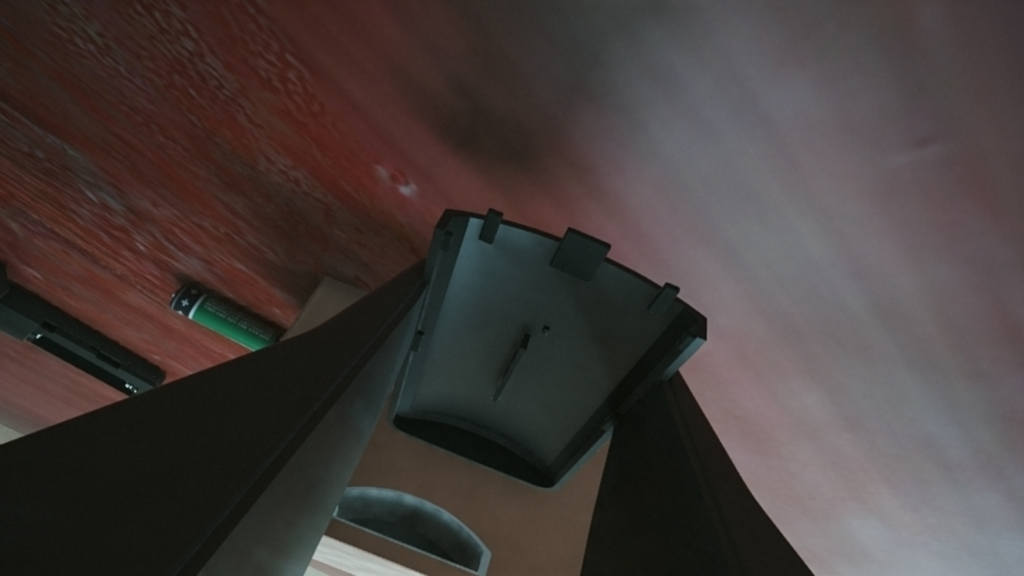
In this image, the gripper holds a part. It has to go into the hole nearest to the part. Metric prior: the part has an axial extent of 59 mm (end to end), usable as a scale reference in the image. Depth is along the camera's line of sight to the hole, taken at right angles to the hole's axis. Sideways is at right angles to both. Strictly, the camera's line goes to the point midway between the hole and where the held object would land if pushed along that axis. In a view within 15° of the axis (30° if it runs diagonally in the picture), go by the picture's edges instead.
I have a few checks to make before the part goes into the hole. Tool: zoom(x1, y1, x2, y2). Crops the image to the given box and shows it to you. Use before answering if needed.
zoom(230, 106, 700, 576)
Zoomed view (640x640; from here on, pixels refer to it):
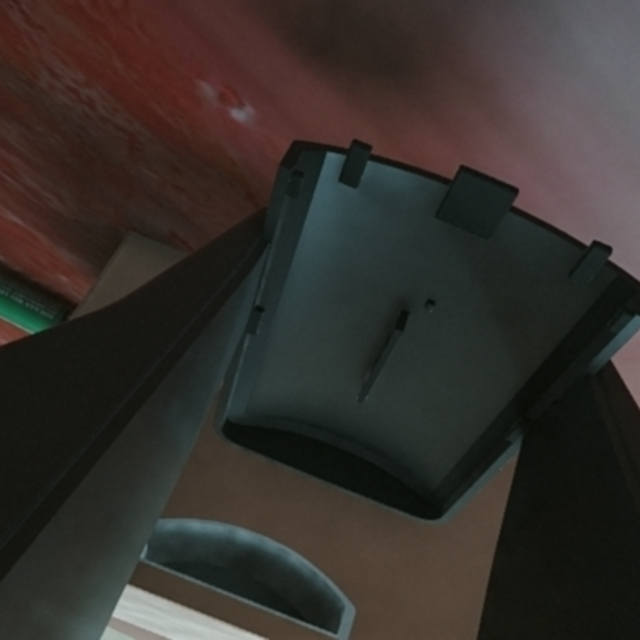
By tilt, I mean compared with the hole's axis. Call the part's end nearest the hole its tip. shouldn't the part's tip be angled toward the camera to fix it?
no
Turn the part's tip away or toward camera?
away
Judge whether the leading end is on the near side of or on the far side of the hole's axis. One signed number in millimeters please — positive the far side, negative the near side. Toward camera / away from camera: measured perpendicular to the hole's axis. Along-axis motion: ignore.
9
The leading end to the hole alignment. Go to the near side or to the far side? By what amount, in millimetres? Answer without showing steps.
near side, 9 mm
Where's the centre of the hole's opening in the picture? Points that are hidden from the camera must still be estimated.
[246, 565]
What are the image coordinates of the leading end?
[332, 462]
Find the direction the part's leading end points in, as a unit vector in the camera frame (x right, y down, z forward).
[-0.29, 0.63, 0.73]
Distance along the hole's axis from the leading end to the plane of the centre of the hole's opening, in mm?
Unclear when looking along the axis: about 29 to 45 mm. A look from the side would settle it.
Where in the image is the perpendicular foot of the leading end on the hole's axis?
[275, 504]
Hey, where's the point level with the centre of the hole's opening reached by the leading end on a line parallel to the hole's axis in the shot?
[292, 530]
